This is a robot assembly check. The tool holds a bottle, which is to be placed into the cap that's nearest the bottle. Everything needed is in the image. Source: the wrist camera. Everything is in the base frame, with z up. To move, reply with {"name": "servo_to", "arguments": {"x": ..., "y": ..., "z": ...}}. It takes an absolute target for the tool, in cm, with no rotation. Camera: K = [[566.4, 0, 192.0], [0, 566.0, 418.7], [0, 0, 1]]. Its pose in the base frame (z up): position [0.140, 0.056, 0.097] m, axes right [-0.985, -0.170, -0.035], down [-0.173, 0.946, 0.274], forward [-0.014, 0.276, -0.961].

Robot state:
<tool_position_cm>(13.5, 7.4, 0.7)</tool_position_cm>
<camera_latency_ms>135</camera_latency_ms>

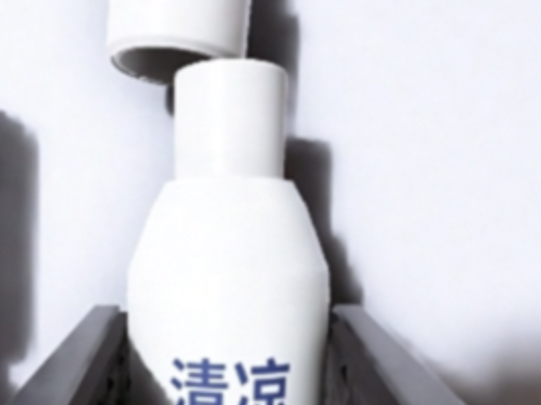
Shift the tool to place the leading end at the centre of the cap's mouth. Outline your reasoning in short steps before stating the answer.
Now at (13.5, 7.4, 0.7)
Move by (0.8, -0.1, -0.5)
x: 13.5 + 0.8 = 14.3
y: 7.4 - 0.1 = 7.3
z: 0.7 - 0.5 = 0.2
Answer: {"name": "servo_to", "arguments": {"x": 14.3, "y": 7.3, "z": 0.2}}
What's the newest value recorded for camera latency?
135 ms
